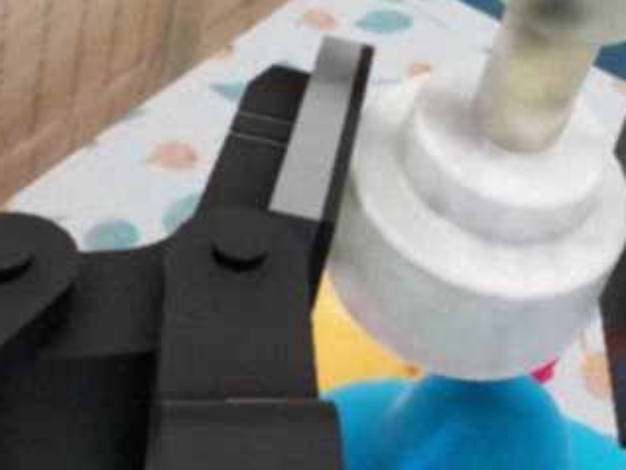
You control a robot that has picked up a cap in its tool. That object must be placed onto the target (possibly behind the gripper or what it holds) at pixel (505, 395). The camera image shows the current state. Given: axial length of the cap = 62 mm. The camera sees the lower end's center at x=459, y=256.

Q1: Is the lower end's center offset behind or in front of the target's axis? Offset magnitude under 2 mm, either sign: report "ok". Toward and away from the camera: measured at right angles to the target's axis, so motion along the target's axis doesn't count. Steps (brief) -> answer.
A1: Lower end at x=459, y=256, target at x=505, y=395
Gap along the axis ≈ 33.0 mm
Pushed straight on, it lands at x=393, y=430
Its miss has a component of 78.4 px toward the viewer
Scale that way ≈ 5.6 px/mm
Offset = 78.4 / 5.6 = 14.0 mm
Answer: in front
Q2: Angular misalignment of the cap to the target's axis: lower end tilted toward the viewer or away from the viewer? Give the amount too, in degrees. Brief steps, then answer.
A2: Lower end at x=459, y=256
30 mm back along its center line: x=530, y=85
If it were straight, that would be at x=532, y=67
The difference has a component of 15.7 px toward the viewer
At about 4.52 px/mm, that's 15.7 / 4.52 = 3.5 mm
Its back end leans asin(3.5 / 30) = 7° that way, so its lower end points away from the viewer
Answer: away, 7°
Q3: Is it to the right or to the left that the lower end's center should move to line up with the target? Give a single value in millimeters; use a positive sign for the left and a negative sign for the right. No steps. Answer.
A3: -13.1
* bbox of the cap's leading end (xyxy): [319, 151, 592, 384]
